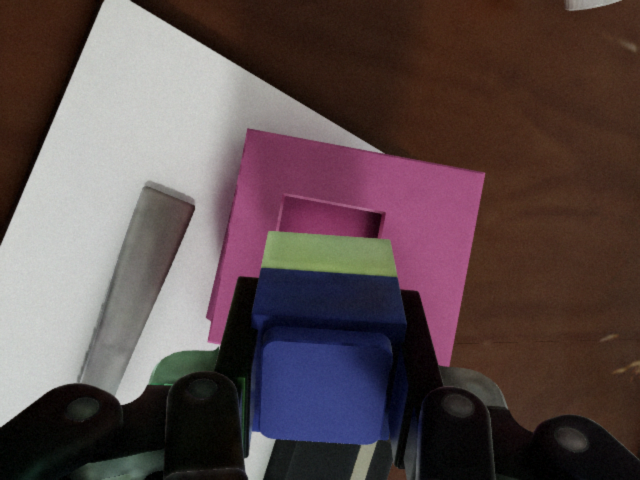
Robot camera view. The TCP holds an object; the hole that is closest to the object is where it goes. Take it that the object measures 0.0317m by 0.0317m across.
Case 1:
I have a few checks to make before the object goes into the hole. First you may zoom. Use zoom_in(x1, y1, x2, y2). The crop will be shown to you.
zoom_in(140, 180, 430, 470)
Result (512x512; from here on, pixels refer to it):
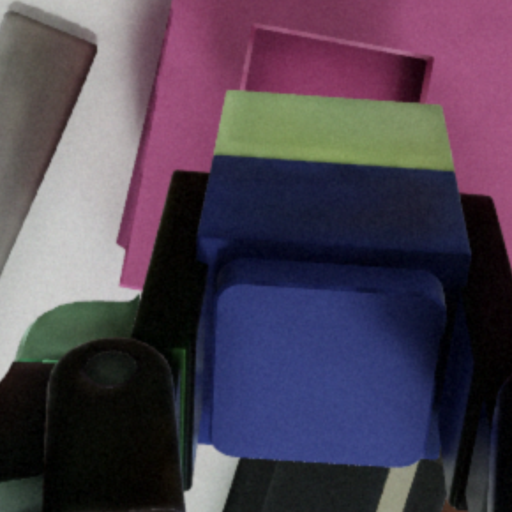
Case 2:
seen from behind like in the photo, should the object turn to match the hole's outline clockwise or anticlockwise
clockwise
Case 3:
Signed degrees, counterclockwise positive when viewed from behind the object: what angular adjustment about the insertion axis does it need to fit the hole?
-6
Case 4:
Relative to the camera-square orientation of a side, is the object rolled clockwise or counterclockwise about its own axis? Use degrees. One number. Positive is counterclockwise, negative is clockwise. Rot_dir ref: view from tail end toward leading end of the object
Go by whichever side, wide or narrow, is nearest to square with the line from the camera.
-4
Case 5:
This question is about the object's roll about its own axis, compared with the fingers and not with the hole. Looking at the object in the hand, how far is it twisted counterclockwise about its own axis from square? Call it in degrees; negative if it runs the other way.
1
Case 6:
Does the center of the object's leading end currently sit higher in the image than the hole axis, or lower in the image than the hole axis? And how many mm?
lower, 8.4 mm
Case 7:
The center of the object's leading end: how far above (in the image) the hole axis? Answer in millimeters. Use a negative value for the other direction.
-8.4
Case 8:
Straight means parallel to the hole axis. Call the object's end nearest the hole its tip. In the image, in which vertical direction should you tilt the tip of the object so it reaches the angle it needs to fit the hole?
Down
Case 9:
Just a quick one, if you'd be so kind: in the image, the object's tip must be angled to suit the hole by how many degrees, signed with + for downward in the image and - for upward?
+26°
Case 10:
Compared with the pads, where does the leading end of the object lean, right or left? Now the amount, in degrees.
0°
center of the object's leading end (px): [326, 189]
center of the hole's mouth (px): [326, 130]
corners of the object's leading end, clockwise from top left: [226, 88], [442, 103], [418, 281], [219, 268]
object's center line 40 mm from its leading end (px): [324, 359]
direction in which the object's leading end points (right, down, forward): [0.01, -0.44, 0.90]
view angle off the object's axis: 31°
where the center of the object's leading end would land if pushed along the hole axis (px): [325, 178]
